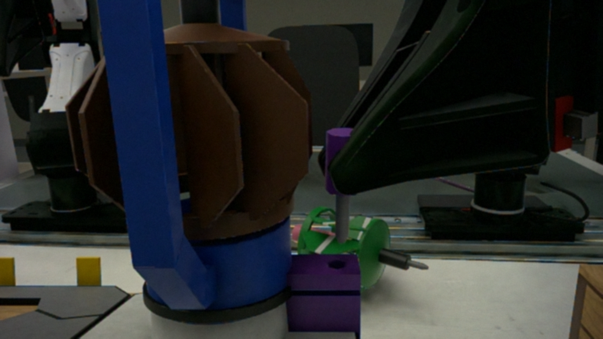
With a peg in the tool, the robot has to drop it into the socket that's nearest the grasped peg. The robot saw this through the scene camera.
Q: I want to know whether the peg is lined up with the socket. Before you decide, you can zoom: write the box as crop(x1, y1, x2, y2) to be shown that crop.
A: crop(280, 170, 400, 290)
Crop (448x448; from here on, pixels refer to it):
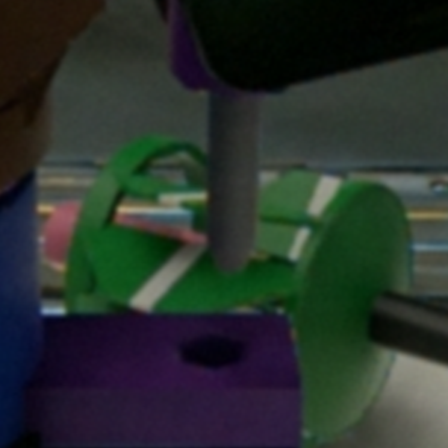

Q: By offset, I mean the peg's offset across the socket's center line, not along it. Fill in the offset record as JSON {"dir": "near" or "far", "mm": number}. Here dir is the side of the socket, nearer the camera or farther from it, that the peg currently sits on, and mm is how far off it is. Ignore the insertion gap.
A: {"dir": "near", "mm": 2}

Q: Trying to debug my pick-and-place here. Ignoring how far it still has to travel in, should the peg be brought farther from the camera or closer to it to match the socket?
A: Farther

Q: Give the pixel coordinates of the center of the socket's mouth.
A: (211, 348)

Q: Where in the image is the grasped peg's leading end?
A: (230, 268)

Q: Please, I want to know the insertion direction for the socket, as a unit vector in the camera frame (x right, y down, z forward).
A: [0.02, 0.97, 0.26]

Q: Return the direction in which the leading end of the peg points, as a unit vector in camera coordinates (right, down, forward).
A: [0.00, 0.95, 0.31]

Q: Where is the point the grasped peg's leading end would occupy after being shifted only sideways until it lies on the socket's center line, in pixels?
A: (210, 262)

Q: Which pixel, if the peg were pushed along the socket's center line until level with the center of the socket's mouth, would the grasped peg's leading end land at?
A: (230, 355)
